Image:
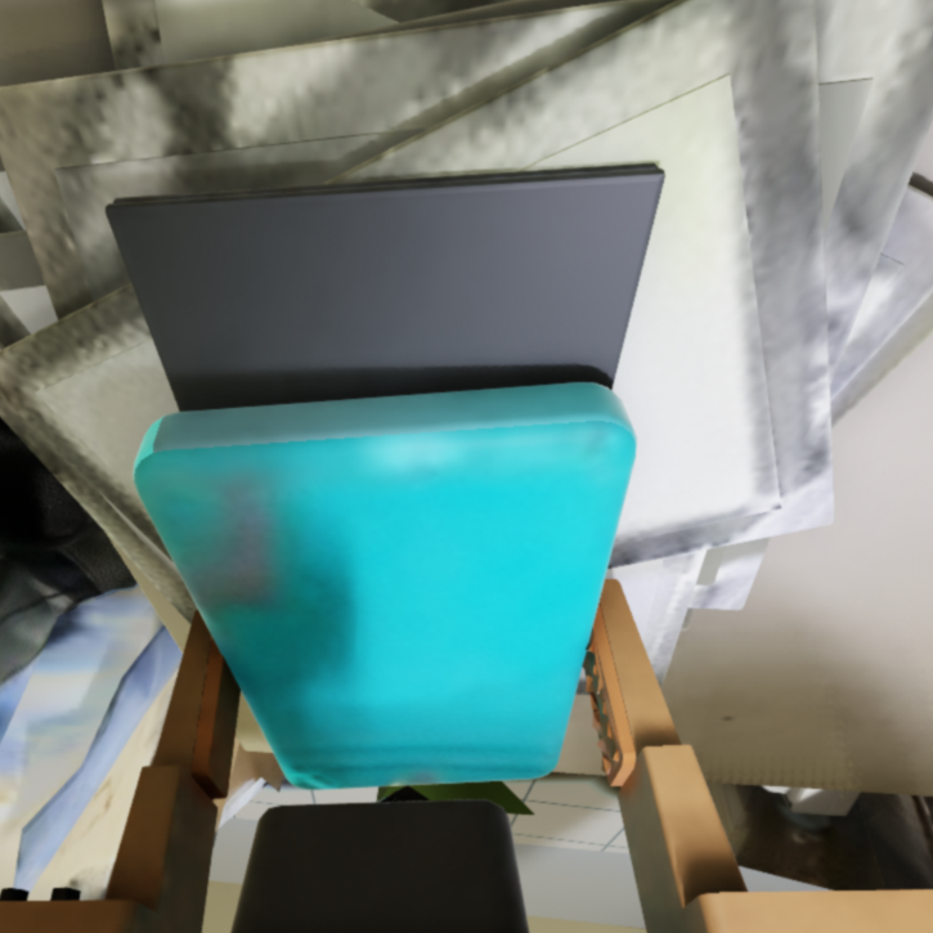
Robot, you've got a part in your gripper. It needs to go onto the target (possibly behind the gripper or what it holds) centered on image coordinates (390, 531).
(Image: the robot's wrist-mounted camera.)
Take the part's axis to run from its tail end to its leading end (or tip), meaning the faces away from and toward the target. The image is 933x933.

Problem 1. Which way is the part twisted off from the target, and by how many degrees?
Counterclockwise, 3°
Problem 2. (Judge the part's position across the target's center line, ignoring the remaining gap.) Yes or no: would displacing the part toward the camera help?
Yes
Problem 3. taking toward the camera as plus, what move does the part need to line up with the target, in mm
+17.4 mm
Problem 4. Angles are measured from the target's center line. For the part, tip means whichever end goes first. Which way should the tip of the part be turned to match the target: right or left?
Right
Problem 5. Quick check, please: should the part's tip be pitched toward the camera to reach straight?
Yes
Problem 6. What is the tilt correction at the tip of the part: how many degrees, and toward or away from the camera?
3° toward the camera
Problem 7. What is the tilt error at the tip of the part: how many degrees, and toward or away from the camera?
3° away from the camera
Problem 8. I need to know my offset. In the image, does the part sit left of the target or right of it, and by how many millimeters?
Right of it, 4.6 mm
